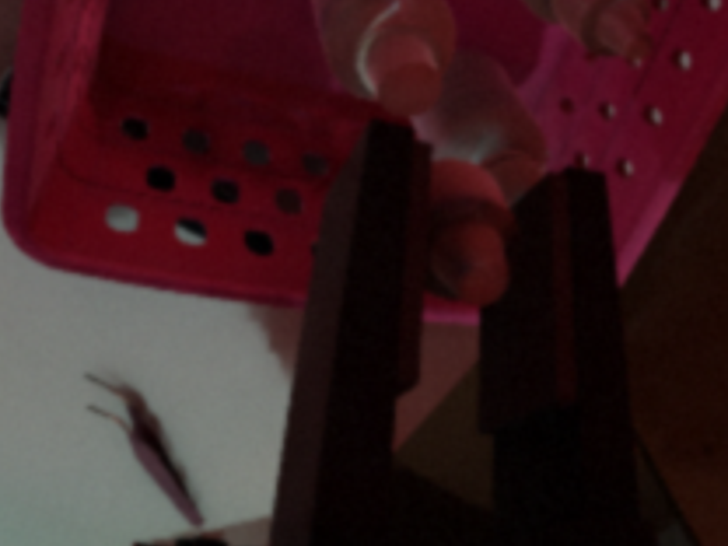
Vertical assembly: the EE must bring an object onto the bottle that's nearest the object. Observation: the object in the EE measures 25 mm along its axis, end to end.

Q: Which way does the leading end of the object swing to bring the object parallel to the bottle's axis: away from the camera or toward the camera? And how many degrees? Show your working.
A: If it were straight, the object would be seen about 43° from end-on
It's seen about 27° from end-on
Its rear end leans 43 - 27 = 16° toward the camera, so its leading end points away from the camera
Answer: toward, 16°

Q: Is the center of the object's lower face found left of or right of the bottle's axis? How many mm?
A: left, 2.7 mm

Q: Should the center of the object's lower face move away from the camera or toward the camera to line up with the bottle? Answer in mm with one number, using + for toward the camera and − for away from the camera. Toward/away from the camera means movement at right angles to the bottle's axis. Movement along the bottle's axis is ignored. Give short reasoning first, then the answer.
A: Leading end at (444, 211), bottle at (410, 90)
Gap along the axis ≈ 34.2 mm
Pushed straight on, it lands at (401, 104)
Its miss has a component of 10.0 px away from the camera
Scale that way ≈ 4.11 px/mm
Offset = 10.0 / 4.11 = 2.4 mm
Answer: 2.4

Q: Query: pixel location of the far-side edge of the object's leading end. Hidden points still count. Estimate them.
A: (464, 258)

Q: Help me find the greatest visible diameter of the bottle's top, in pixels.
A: 66 px

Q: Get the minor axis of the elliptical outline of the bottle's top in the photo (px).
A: 55 px

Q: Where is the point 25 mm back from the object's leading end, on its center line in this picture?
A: (482, 283)

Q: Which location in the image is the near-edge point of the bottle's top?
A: (399, 63)

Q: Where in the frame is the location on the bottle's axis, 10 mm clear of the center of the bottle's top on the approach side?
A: (421, 117)

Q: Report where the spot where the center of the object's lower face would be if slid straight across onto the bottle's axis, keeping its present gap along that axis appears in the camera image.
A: (455, 196)

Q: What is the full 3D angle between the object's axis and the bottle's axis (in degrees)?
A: 16°
